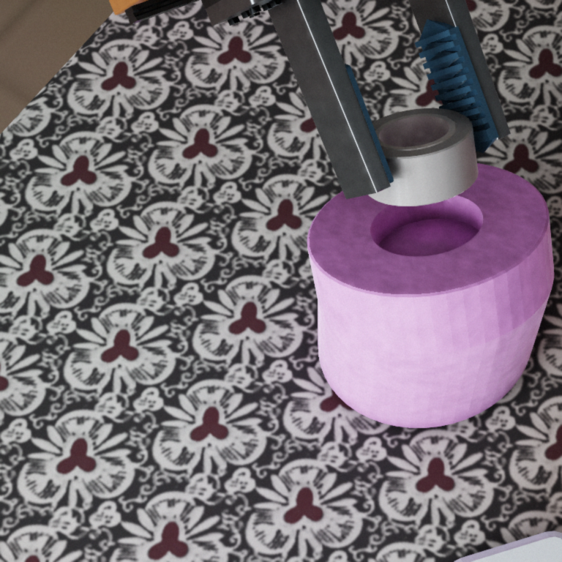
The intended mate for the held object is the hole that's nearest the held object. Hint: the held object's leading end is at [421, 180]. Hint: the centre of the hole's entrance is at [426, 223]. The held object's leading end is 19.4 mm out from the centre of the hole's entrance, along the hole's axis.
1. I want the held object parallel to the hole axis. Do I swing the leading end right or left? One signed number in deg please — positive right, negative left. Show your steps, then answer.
Leading end at [421, 180]
10 mm back along its center line: [417, 154]
If it were straight, that would be at [417, 155]
The difference has a component of 0.0 px right
At about 2.92 px/mm, that's 0.0 / 2.92 = 0.0 mm
Its back end leans asin(0.0 / 10) = 0° that way
Answer: 0
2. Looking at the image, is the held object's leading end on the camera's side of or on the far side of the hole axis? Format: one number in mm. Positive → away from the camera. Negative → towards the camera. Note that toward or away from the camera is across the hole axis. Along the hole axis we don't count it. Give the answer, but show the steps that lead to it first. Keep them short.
Leading end at [421, 180], hole at [426, 223]
Gap along the axis ≈ 19.4 mm
Pushed straight in, it lands at [427, 226]
Its miss has a component of 2.8 px towards the camera
Scale that way ≈ 1.54 px/mm
Offset = 2.8 / 1.54 = 1.8 mm
Answer: -1.8
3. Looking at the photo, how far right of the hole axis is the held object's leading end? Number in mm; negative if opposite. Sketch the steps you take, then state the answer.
Leading end at [421, 180], hole at [426, 223]
Gap along the axis ≈ 19.4 mm
Pushed straight in, it lands at [427, 226]
Its miss has a component of 1.2 px right
Scale that way ≈ 2.83 px/mm
Offset = 1.2 / 2.83 = 0.4 mm
Answer: +0.4
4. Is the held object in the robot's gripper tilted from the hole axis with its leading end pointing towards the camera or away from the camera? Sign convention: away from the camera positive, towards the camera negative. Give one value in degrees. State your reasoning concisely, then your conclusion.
Leading end at [421, 180]
10 mm back along its center line: [417, 154]
If it were straight, that would be at [417, 155]
The difference has a component of 1.4 px away from the camera
At about 1.48 px/mm, that's 1.4 / 1.48 = 0.9 mm
Its back end leans asin(0.9 / 10) = 5° that way, so its leading end points towards the camera
Answer: -5
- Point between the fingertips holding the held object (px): [427, 163]
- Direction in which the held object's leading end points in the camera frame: [0.17, 0.86, 0.48]
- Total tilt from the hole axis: 6°
